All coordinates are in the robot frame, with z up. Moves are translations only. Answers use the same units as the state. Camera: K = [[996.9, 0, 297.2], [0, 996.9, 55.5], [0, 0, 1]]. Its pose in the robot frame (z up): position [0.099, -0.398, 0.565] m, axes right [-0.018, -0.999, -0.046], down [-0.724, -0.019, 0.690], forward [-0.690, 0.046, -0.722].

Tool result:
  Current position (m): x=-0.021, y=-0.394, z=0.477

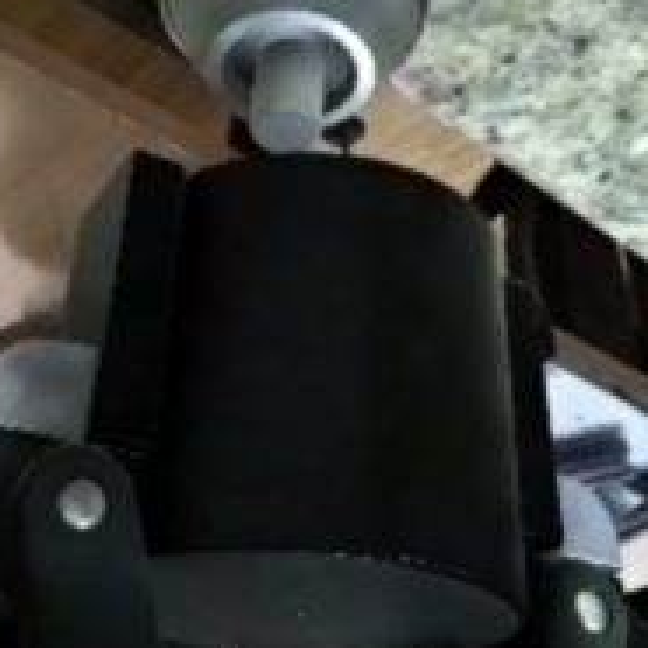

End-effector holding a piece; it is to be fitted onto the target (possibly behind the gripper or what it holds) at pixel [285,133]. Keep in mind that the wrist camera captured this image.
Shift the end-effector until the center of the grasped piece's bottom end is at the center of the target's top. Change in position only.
x=-0.003, y=0.006, z=-0.026
